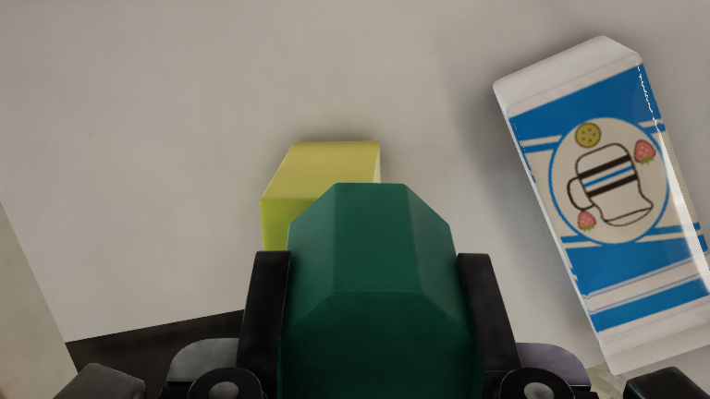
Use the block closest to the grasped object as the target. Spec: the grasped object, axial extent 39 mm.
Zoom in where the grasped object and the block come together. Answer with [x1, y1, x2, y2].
[200, 49, 550, 399]
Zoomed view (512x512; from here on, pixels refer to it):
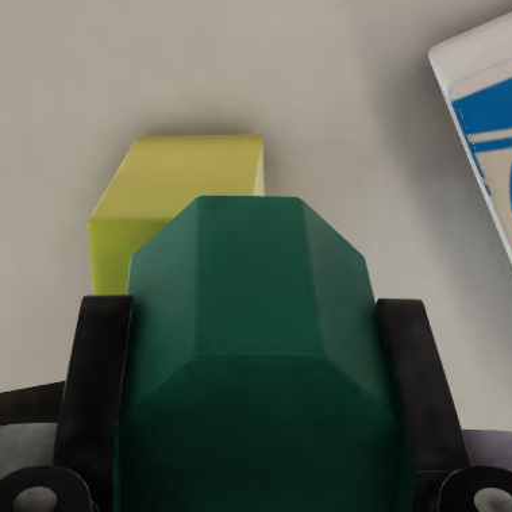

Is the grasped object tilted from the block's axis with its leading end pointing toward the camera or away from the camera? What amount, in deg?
Toward, 10 degrees

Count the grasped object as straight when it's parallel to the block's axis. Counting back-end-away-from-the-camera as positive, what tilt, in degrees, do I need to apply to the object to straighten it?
-10 degrees

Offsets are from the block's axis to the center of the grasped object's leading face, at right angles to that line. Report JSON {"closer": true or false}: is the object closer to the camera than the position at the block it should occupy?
{"closer": true}

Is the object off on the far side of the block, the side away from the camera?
No

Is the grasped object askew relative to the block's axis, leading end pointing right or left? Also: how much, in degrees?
Left, 7 degrees
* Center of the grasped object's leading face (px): (248, 296)
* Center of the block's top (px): (170, 294)
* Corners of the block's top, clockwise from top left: (84, 219), (249, 218), (254, 365), (96, 365)
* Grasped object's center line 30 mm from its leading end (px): (255, 421)
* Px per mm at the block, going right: 5.4
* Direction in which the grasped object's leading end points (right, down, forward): [-0.02, -0.51, 0.86]
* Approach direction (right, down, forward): [0.07, -0.33, 0.94]
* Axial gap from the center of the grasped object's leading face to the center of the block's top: 22.5 mm
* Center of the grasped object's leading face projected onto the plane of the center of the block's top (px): (255, 246)
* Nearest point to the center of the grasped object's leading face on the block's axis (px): (154, 348)
